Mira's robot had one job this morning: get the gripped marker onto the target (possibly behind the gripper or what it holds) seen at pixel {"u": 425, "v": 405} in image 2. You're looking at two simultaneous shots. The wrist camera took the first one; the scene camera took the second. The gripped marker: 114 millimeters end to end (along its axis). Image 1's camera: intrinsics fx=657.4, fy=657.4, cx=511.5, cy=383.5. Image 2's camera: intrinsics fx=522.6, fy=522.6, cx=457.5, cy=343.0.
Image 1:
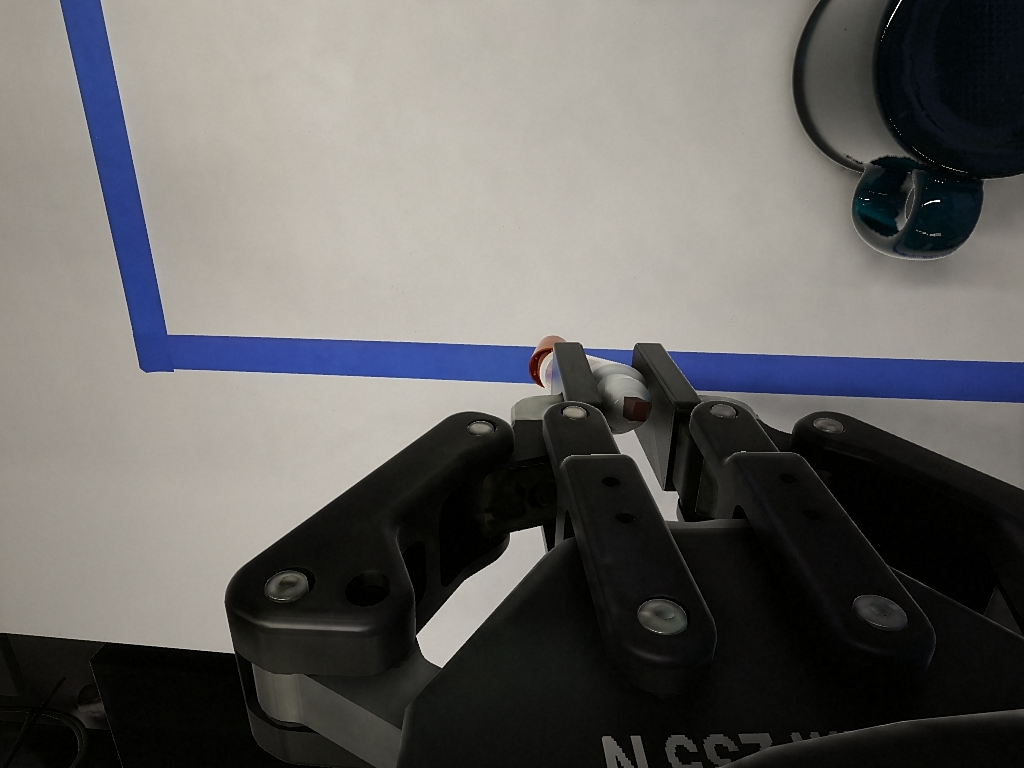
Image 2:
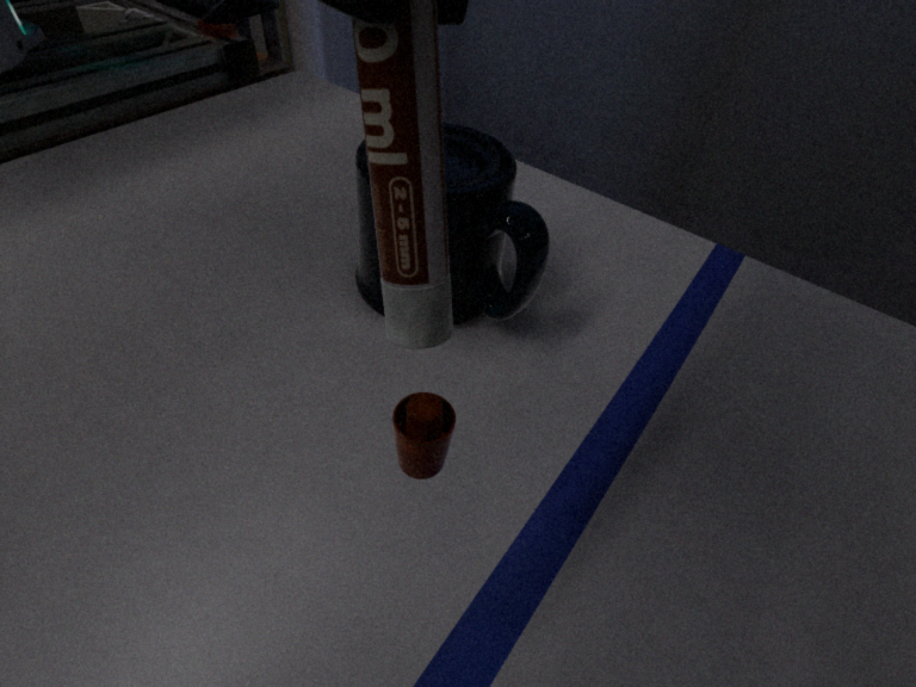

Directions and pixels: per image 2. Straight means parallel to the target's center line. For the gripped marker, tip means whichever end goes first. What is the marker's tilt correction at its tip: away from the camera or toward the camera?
The tip needs 18° away from the camera.

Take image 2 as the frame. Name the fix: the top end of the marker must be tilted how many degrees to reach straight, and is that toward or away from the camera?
18 degrees toward the camera

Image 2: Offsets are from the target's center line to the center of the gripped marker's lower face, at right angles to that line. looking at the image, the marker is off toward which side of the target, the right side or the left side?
the left side

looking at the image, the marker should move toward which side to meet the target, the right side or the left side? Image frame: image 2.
the right side

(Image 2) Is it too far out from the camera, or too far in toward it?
Too far out from the camera, 9.5 mm.

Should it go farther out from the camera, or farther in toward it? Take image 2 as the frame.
Farther in toward the camera, 9.5 mm.

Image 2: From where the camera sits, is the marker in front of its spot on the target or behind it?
behind

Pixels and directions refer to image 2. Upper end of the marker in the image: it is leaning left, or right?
left

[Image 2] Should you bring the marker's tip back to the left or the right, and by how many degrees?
The left, 7°

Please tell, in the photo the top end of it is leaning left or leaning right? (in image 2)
left
